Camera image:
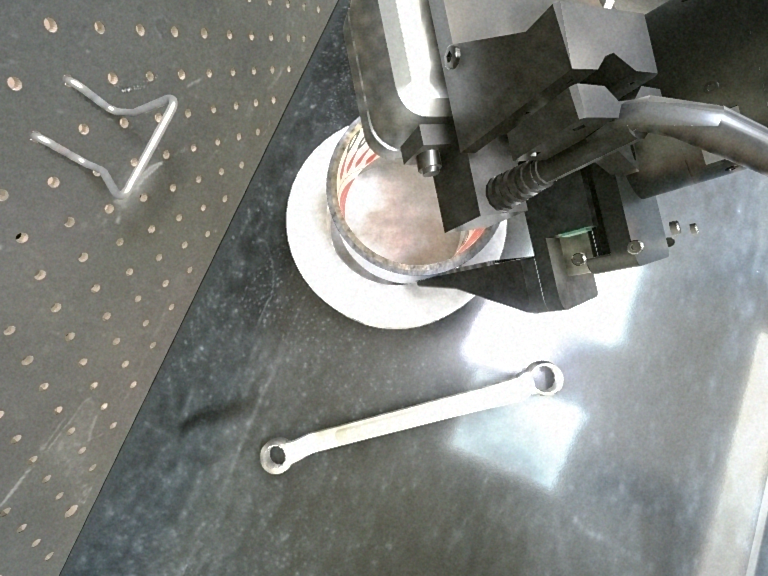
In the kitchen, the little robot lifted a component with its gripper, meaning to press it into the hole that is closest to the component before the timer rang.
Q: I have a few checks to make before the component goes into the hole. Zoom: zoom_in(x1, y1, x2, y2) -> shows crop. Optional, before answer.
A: zoom_in(270, 100, 560, 390)
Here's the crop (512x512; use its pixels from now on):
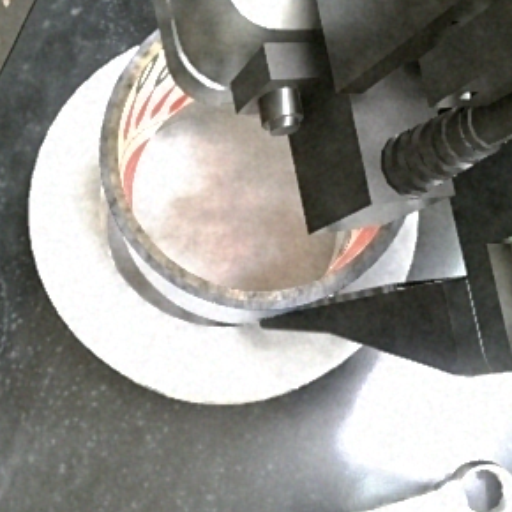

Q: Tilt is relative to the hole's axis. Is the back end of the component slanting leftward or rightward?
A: It slants rightward.

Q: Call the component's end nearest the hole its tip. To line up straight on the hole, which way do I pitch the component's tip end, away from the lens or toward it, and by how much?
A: Toward the lens, 5.3°

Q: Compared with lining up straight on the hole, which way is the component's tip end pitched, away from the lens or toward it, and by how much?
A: Away from the lens, 5.3°

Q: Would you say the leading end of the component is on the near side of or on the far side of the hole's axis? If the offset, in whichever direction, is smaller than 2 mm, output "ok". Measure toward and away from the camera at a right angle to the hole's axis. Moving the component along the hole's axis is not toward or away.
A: ok

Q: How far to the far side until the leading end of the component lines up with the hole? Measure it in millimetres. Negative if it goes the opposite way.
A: -0.9

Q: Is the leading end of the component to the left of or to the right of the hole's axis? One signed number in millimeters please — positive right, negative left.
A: 6.6

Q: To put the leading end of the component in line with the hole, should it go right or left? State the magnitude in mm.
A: Left, 6.6 mm

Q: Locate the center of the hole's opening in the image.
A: [223, 204]

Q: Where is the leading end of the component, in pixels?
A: [243, 198]

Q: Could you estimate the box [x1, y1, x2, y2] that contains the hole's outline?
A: [100, 90, 346, 325]

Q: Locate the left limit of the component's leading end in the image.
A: [118, 183]

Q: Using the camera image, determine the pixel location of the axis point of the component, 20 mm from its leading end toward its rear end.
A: [249, 181]

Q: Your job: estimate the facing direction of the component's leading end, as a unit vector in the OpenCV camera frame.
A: [-0.03, 0.06, 1.00]

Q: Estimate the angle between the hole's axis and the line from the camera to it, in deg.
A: 20.0°

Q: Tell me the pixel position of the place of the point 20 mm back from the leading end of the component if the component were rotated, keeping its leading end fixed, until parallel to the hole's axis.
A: [247, 174]

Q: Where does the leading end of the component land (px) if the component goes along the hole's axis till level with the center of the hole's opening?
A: [242, 204]
